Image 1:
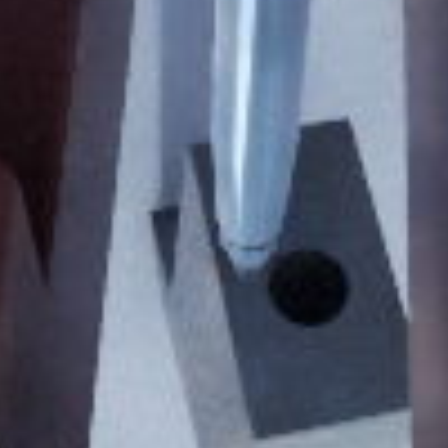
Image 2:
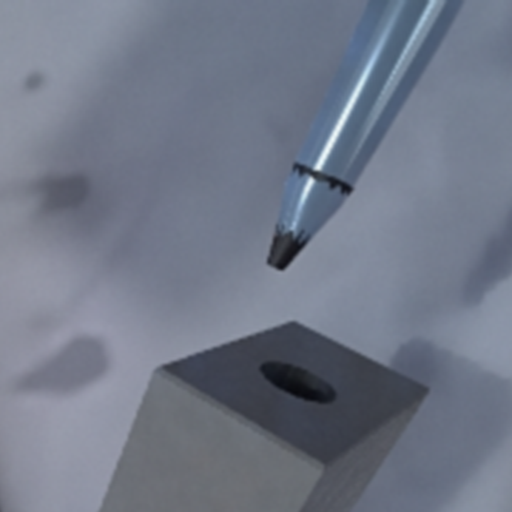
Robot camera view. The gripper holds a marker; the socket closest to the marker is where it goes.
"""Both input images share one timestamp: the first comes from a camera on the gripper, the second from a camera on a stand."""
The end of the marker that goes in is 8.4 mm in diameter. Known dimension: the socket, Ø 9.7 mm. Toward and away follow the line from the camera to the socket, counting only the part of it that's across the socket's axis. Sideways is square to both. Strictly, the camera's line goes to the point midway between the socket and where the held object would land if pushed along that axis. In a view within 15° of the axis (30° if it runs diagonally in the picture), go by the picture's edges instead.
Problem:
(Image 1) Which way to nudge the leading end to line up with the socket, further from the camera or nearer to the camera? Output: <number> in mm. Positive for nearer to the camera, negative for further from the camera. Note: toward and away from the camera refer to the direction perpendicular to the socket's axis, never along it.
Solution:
-5
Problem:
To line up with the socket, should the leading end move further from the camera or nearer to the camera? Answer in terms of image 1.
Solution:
further
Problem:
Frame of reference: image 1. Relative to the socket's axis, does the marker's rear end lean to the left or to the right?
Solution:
left
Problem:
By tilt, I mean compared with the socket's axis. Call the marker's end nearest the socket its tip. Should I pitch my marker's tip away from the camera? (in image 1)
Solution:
Yes.
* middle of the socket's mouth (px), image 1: (308, 287)
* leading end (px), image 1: (247, 272)
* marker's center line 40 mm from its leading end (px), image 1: (261, 38)
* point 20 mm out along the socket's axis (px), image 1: (330, 221)
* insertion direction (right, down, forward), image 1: [-0.09, 0.52, 0.85]
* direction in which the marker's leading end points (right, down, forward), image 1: [-0.04, 0.68, 0.74]
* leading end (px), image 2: (275, 267)
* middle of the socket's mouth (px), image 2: (298, 381)
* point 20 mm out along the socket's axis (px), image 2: (387, 214)
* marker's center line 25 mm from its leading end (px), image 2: (401, 28)
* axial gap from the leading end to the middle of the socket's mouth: 11 mm
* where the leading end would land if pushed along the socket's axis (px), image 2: (237, 350)
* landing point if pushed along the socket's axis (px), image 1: (240, 305)
